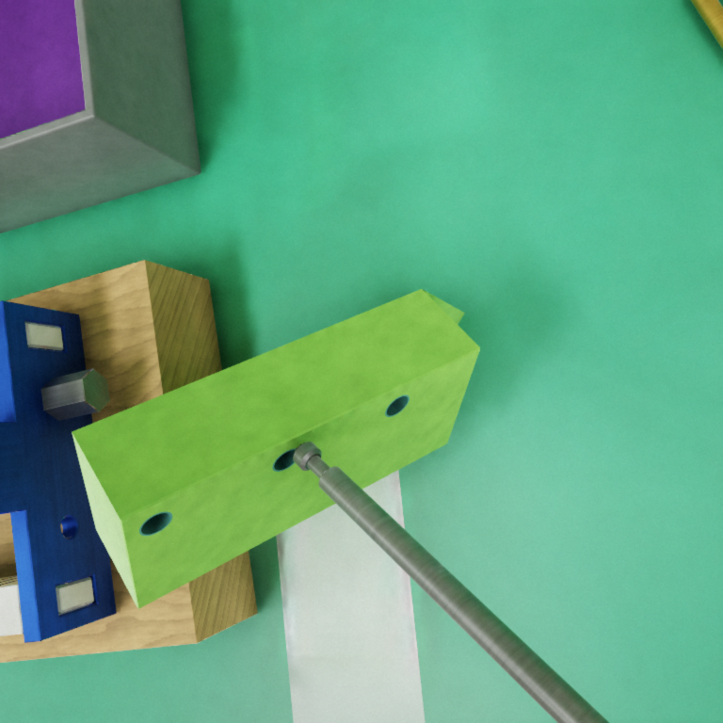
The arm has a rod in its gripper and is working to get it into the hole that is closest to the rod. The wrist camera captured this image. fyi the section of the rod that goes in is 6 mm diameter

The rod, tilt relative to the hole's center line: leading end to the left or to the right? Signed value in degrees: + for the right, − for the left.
-7
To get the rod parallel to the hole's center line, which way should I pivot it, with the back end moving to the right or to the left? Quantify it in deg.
Left, 7°
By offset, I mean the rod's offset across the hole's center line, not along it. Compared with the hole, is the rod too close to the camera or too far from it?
Too close
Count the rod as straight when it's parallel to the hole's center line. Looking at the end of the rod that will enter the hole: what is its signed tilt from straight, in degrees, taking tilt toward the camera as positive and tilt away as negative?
-7°
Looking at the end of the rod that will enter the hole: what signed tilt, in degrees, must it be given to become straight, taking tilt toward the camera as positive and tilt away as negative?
7°
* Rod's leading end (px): (301, 450)
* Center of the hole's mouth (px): (286, 460)
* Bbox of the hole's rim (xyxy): [274, 449, 298, 470]
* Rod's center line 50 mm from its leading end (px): (459, 603)
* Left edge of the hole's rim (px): (274, 468)
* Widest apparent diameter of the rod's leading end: 27 px
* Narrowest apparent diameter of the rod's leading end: 15 px
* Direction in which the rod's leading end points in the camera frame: [-0.64, -0.51, 0.58]
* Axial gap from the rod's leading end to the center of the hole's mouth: 0.002 m
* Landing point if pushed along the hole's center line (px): (296, 444)
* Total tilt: 10°
